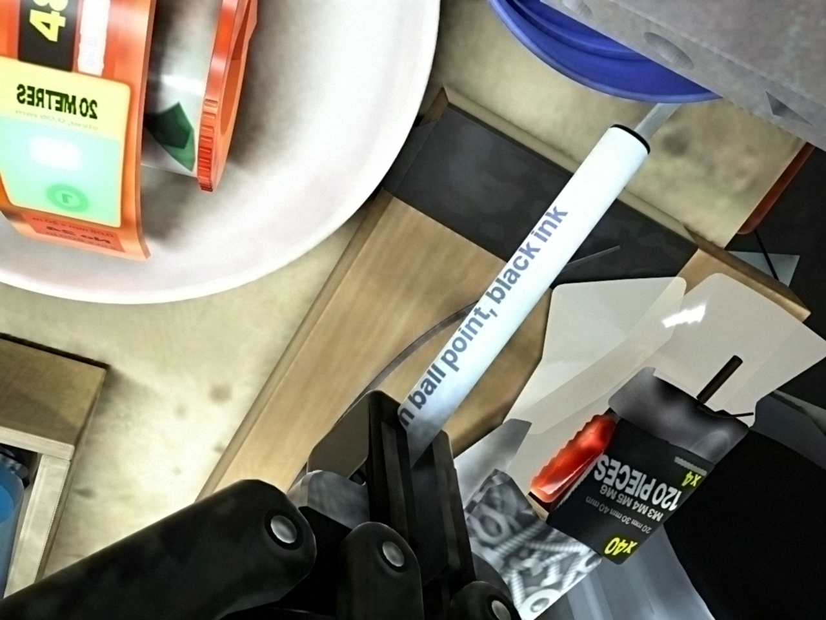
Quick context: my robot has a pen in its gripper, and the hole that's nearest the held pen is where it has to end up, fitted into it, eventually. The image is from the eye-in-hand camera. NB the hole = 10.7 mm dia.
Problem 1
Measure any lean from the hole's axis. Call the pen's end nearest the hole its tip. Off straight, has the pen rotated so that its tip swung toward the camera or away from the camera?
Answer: Away from the camera
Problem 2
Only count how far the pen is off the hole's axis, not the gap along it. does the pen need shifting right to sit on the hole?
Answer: no
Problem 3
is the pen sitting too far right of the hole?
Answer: yes
